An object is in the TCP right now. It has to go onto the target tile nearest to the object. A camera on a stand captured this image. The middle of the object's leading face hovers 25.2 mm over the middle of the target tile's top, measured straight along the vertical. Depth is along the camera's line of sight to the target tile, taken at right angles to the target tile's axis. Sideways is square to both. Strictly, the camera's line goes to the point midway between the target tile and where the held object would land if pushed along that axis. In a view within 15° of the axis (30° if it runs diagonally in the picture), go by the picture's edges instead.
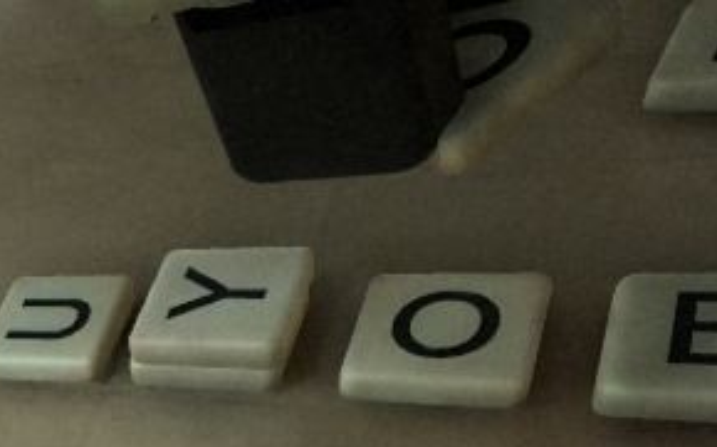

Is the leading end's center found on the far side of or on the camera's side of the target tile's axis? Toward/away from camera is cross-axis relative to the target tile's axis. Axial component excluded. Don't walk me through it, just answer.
far side
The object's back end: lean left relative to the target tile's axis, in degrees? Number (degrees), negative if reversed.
16.0
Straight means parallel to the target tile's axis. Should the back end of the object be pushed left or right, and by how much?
Right, 16.0°
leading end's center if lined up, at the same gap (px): (472, 133)
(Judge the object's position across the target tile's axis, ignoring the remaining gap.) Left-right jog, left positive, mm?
-1.1 mm
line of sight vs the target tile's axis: 47.5°
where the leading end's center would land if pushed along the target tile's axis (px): (439, 286)
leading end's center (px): (465, 97)
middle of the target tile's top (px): (445, 322)
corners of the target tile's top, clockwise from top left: (371, 270), (557, 268), (530, 384), (336, 375)
